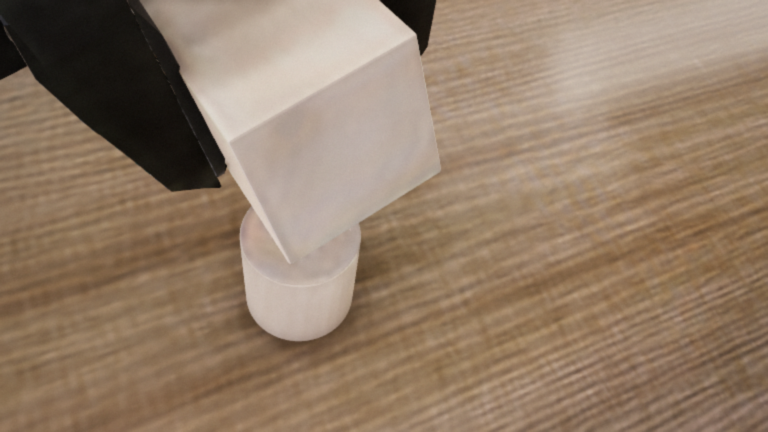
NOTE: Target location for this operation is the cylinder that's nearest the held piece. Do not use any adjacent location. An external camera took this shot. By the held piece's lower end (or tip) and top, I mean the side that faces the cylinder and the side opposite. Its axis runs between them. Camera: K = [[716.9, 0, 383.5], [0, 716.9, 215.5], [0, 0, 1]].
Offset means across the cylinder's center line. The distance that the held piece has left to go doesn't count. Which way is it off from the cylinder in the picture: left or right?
Left

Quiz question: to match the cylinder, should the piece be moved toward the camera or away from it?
Away from it

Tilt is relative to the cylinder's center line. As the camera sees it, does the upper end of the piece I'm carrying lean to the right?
No

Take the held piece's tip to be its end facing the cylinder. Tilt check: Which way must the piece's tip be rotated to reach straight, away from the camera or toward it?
The tip must be rotated 4° away from the camera.
